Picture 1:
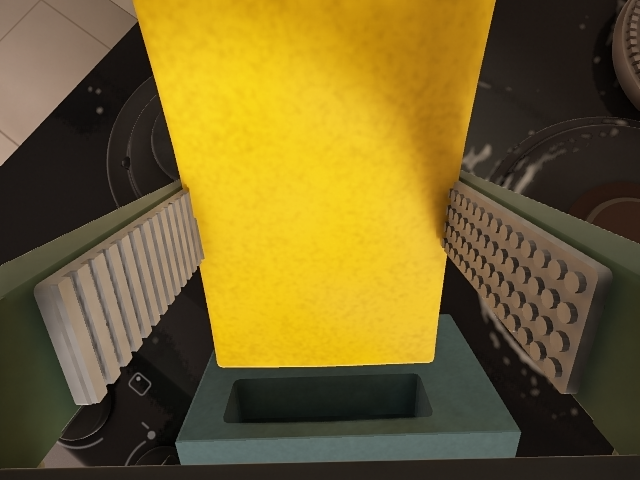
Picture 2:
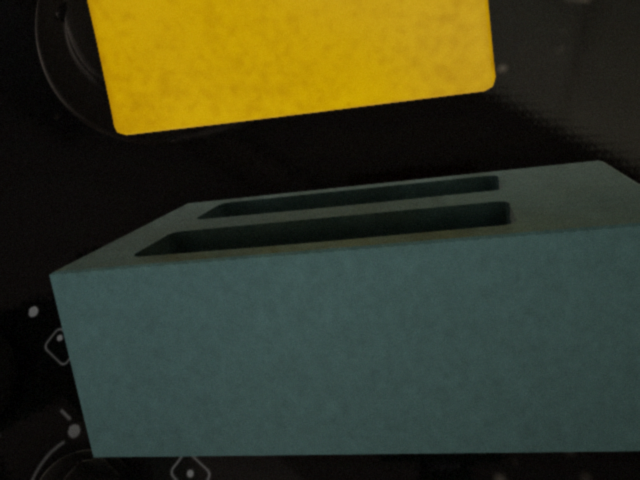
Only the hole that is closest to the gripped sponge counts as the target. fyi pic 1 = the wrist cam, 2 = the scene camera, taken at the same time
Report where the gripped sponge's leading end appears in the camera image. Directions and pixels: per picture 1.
(325, 348)
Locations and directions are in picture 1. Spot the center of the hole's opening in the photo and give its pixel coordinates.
(327, 397)
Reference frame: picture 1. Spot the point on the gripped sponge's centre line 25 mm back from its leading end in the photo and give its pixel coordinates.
(323, 297)
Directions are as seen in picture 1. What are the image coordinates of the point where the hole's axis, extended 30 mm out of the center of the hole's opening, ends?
(324, 339)
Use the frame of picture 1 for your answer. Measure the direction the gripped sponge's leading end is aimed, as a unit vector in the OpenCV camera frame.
[0.03, 0.88, 0.47]
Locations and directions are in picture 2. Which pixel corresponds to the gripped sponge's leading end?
(301, 108)
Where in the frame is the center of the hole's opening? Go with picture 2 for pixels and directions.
(320, 229)
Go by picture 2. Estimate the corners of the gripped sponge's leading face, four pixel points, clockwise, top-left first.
(113, 138), (152, 121), (489, 78), (495, 92)
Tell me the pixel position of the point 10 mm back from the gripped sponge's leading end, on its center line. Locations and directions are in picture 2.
(294, 61)
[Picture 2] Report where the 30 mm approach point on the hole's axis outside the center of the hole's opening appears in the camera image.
(302, 96)
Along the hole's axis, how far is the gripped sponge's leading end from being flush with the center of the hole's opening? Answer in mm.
27.4 mm
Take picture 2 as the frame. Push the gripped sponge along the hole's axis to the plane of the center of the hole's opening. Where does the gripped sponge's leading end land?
(318, 231)
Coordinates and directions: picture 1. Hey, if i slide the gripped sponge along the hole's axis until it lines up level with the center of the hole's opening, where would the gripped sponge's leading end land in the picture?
(327, 400)
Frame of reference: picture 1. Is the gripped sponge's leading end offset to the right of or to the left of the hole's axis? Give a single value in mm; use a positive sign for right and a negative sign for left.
-0.1
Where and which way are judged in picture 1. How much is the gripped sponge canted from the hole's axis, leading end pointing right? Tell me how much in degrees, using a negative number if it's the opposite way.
0
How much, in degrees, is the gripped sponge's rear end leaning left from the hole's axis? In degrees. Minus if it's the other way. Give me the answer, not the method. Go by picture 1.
0
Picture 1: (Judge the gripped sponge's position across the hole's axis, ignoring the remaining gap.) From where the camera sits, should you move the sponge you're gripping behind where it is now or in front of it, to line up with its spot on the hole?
Behind
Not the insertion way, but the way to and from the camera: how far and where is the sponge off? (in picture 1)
2.0 mm too close to the camera
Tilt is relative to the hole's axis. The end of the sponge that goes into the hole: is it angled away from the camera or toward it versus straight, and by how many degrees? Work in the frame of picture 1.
Away from the camera, 6°
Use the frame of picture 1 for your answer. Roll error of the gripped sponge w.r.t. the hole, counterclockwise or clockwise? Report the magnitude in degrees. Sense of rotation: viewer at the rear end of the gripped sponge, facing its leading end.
0°
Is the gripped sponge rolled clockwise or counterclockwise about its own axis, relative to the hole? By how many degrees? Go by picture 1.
0°
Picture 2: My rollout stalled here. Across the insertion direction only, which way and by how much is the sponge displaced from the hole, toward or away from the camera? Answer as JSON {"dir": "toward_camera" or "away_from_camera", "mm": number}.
{"dir": "toward_camera", "mm": 1.9}
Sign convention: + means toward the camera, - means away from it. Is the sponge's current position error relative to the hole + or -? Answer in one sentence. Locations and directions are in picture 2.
The error is +.
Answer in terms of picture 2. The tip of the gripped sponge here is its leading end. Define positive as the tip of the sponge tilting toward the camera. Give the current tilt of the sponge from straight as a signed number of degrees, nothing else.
-6
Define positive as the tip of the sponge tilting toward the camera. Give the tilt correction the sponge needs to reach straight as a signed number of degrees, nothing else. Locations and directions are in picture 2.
6
